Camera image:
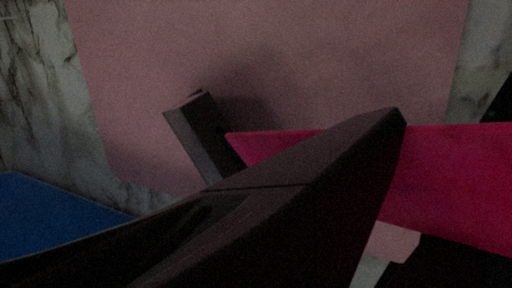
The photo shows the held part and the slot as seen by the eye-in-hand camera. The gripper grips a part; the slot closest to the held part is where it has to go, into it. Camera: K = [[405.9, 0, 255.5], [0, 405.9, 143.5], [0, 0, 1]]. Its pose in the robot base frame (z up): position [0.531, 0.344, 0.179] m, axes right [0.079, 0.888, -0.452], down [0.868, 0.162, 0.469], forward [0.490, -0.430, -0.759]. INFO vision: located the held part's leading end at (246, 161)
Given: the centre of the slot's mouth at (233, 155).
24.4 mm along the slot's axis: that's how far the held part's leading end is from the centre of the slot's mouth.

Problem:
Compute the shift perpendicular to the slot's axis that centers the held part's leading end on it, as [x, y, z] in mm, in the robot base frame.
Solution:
[-0.3, 1.9, -2.8]
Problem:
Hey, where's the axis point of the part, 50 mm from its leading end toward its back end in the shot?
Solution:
(312, 170)
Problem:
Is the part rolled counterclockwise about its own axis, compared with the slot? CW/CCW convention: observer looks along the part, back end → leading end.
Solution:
Yes
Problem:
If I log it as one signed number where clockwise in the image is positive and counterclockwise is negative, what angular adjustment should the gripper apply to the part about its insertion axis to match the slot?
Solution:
8°
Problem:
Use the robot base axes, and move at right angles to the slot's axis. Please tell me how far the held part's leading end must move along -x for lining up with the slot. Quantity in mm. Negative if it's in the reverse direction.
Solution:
+0.3
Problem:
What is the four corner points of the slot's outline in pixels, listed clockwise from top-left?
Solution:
(213, 129), (220, 125), (253, 180), (246, 184)
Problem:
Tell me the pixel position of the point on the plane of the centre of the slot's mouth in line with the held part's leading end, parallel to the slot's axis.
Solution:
(227, 158)
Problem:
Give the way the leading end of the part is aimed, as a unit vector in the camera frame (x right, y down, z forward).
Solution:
[-0.39, -0.01, 0.92]
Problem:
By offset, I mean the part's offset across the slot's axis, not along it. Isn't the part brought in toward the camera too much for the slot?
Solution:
Yes
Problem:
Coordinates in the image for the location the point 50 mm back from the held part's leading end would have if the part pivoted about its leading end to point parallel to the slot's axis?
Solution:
(311, 173)
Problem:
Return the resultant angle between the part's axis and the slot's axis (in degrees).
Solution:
1°
